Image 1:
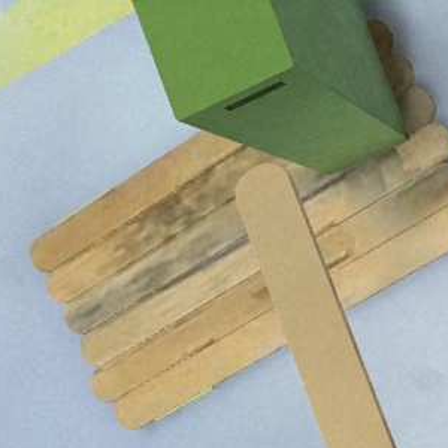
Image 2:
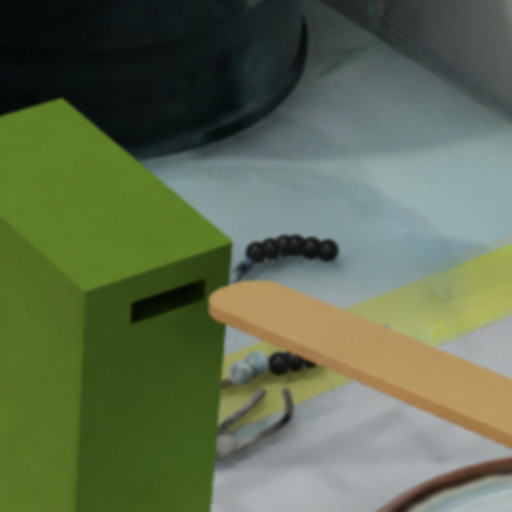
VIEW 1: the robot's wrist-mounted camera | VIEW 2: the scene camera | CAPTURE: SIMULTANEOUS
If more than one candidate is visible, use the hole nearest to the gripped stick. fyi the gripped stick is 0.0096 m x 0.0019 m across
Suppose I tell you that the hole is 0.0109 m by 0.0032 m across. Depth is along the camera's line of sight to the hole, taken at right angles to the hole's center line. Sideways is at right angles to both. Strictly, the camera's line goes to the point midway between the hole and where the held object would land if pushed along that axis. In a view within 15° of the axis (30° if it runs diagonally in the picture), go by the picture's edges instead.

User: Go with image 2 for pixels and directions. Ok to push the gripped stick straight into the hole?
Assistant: Not yet. Swing the gripped stick's rear end 12° down in the image and 7° away from the camera, pivoting on its leading end. Move the gripped stick 5 mm down in the image and 8 mm away from the camera. Then slide it straight in.
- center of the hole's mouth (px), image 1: (255, 96)
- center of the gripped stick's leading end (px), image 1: (256, 168)
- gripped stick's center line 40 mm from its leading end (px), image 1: (342, 398)
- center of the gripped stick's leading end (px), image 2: (226, 292)
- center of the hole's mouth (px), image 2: (168, 301)
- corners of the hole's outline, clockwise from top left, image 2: (131, 302), (205, 277), (204, 299), (130, 324)
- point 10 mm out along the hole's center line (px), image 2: (213, 341)
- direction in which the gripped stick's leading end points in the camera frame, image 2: [-0.54, -0.33, 0.78]
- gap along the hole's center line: 14 mm
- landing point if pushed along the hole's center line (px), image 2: (163, 238)
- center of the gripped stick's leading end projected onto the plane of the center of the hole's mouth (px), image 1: (226, 89)
